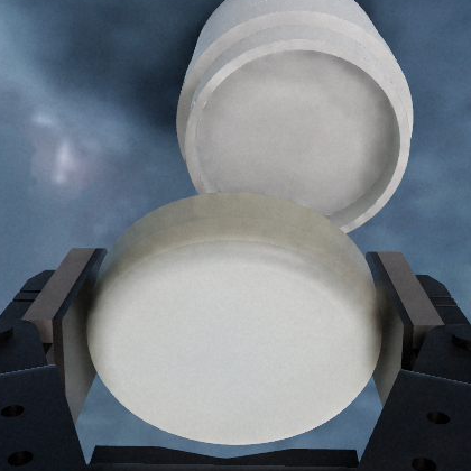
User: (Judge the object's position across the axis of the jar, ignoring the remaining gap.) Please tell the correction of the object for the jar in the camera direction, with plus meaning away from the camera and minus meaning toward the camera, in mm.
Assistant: -28 mm

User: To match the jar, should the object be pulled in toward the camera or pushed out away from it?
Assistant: Pulled in

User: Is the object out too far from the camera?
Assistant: Yes

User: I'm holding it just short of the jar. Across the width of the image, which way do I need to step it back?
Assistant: To the right.

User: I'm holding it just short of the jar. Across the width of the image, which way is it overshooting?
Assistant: To the left.

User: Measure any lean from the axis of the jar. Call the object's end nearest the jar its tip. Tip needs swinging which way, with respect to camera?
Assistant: Away from the camera.

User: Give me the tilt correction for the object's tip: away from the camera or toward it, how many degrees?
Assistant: Away from the camera, 6°

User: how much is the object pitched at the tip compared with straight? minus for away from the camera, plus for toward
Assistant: +6°
